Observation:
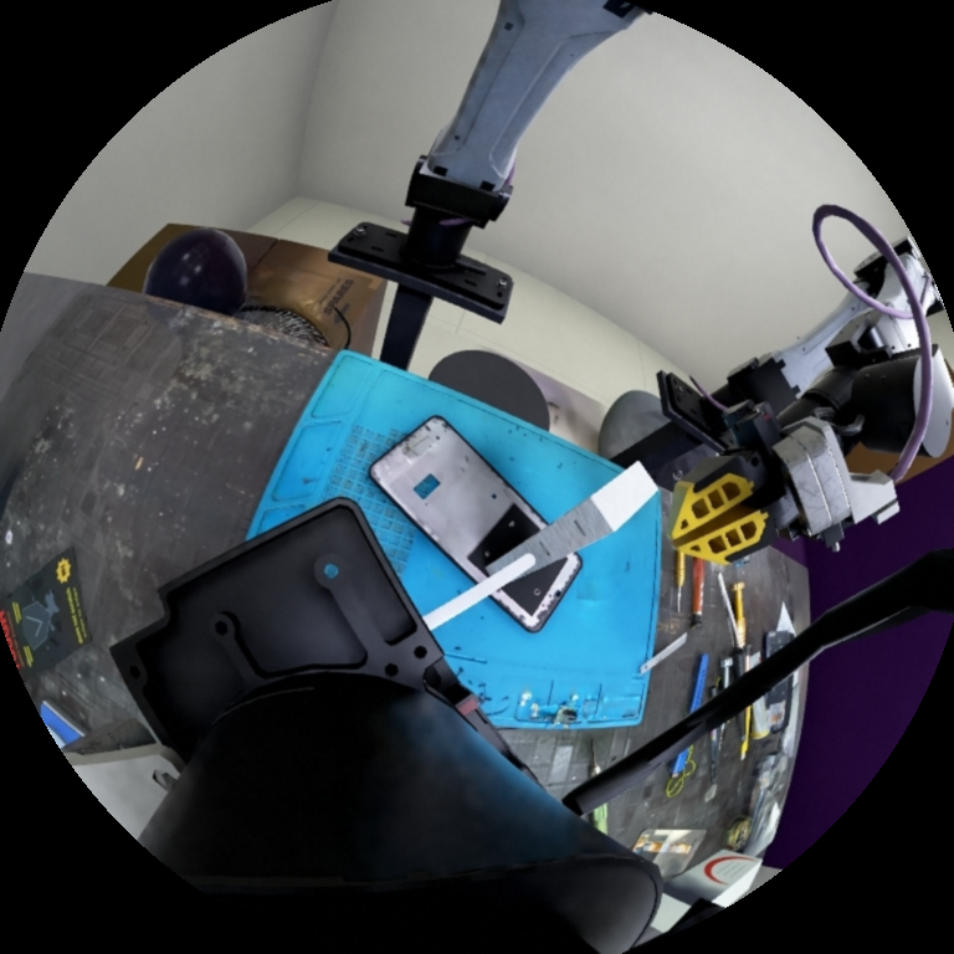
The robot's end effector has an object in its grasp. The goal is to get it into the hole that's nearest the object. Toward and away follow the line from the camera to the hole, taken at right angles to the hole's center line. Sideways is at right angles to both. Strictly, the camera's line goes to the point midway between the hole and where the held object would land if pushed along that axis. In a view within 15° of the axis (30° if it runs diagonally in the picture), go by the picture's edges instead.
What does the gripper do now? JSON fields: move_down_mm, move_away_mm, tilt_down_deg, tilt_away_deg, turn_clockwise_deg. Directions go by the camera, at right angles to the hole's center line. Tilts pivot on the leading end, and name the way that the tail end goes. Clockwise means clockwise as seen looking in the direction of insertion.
{"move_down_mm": -0.2, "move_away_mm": -3.4, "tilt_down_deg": 2, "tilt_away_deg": -10, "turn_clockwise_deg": -5}
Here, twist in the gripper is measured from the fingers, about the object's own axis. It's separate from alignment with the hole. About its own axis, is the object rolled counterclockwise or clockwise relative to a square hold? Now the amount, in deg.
Can't tell exactly from this view: probably between 26° clockwise and 11° counterclockwise. A closer look or another angle would help.
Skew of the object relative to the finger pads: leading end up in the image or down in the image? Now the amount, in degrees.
0°
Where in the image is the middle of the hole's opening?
[544, 548]
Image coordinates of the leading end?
[533, 556]
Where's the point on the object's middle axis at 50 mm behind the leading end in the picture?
[445, 612]
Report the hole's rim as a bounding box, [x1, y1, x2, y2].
[539, 541, 550, 555]
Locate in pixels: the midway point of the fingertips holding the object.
[338, 669]
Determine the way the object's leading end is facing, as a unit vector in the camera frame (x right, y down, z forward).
[0.83, -0.44, 0.34]
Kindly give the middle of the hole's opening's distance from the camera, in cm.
16.8 cm
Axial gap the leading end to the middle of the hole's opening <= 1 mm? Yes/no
no
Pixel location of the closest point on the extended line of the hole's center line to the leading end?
[536, 554]
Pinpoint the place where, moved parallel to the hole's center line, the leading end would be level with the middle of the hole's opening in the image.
[541, 551]
